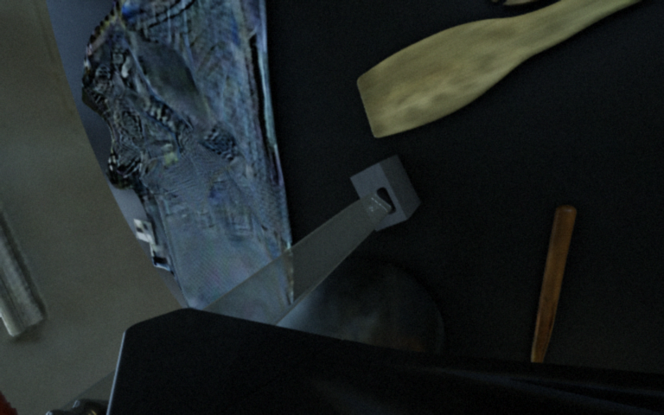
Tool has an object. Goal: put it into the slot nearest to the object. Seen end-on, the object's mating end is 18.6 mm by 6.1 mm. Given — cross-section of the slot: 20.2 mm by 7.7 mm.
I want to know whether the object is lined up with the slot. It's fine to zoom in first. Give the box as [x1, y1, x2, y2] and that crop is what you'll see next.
[310, 150, 410, 250]
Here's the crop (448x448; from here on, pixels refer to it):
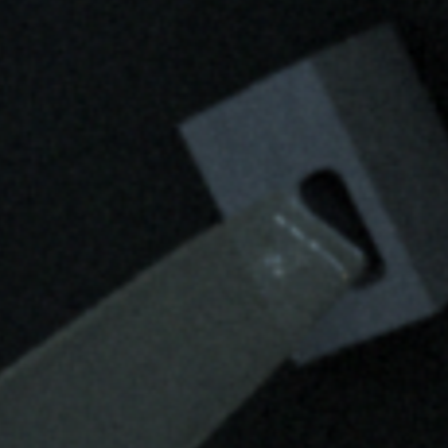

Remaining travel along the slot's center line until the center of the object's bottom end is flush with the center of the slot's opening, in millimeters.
8.8 mm

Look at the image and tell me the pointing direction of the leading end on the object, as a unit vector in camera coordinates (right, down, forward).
[0.41, -0.23, 0.88]

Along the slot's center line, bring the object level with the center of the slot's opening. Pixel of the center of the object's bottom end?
(334, 219)

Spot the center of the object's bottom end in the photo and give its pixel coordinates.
(315, 234)

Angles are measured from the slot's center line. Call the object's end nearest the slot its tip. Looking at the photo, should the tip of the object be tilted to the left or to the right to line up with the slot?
To the right.

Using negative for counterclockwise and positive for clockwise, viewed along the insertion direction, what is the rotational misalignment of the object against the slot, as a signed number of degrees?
-27°

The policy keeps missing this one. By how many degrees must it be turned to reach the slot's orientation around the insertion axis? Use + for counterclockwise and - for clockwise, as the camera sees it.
-27°

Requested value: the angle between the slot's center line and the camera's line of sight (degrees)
24

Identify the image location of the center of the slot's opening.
(342, 229)

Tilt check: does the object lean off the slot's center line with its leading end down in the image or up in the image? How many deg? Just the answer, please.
4 degrees down

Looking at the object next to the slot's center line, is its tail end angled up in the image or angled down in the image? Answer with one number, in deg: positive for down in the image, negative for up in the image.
-4
